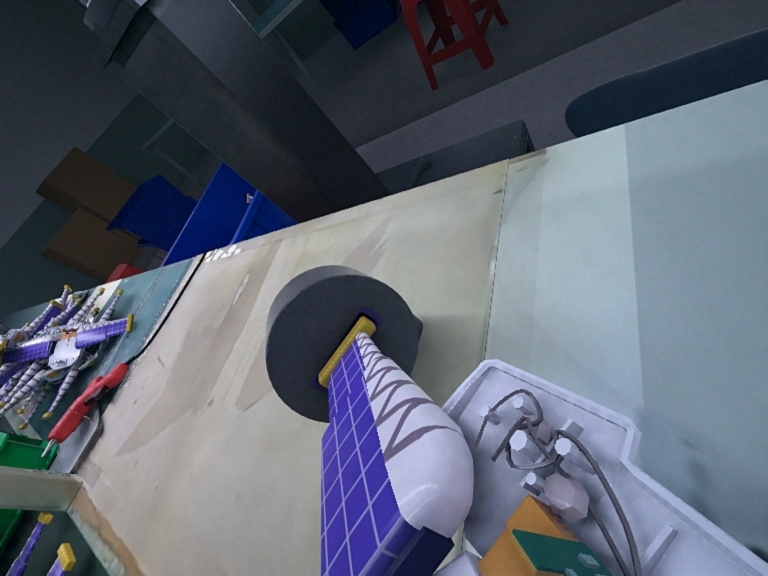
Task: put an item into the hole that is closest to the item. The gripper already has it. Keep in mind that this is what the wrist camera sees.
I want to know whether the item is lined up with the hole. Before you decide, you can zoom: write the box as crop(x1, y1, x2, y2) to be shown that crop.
crop(250, 236, 590, 576)
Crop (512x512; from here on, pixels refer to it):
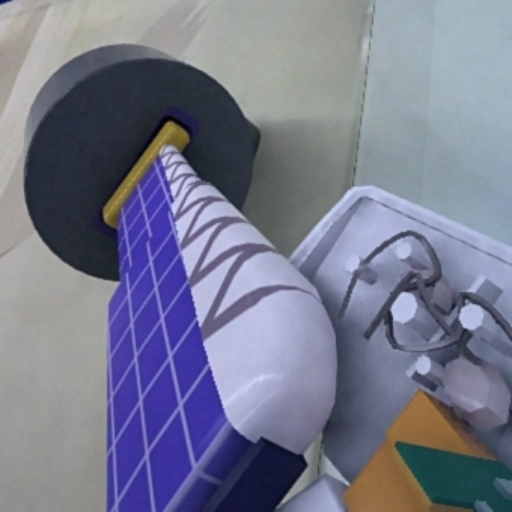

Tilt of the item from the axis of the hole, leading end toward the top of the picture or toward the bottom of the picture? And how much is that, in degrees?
up, 1°
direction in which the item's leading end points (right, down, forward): [-0.22, -0.19, 0.96]

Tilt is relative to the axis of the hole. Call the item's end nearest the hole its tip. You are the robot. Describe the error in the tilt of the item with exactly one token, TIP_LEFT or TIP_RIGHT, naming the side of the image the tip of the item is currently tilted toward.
TIP_RIGHT

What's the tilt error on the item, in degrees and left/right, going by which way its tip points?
6° right
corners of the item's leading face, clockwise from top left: [168, 118], [186, 130], [119, 220], [100, 209]
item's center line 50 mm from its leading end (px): [166, 237]
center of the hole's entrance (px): [146, 174]

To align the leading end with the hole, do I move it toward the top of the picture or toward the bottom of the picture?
down

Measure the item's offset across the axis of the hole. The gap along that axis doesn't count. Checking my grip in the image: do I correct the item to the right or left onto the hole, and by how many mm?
Right, 1.9 mm

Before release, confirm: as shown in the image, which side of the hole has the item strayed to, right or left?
Left
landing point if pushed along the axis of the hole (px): [141, 166]
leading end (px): [143, 170]
